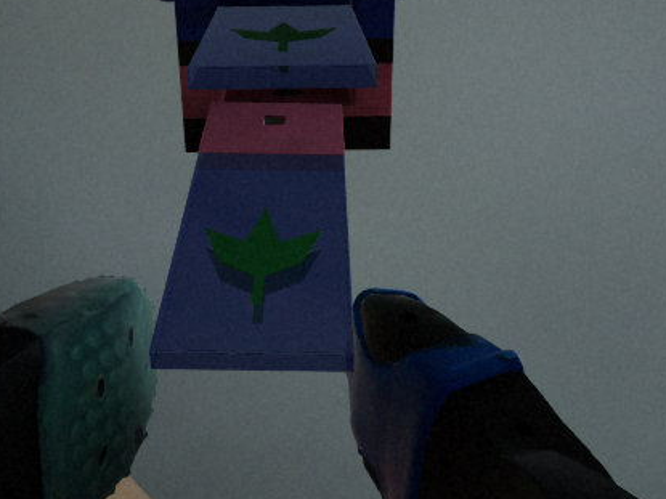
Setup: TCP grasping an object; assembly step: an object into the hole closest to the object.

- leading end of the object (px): (276, 110)
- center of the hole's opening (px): (287, 90)
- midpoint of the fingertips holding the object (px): (258, 287)
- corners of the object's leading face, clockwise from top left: (210, 101), (342, 103), (341, 119), (211, 117)
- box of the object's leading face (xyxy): [210, 101, 342, 119]
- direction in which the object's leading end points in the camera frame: [0.00, -0.57, 0.82]
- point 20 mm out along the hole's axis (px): (286, 116)
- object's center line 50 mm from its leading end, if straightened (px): (267, 199)
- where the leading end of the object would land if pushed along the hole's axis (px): (277, 98)
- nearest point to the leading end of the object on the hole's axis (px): (287, 102)
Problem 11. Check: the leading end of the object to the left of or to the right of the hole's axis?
left
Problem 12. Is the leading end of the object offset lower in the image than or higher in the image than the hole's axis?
lower
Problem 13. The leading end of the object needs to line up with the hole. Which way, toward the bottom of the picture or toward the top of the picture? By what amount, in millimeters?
up, 2 mm
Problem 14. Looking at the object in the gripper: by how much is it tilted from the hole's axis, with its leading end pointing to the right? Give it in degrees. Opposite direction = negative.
1
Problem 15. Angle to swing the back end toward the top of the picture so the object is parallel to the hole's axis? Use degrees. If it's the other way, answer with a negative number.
9
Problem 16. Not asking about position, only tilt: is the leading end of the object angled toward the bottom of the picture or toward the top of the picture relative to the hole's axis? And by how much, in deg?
up, 9 degrees
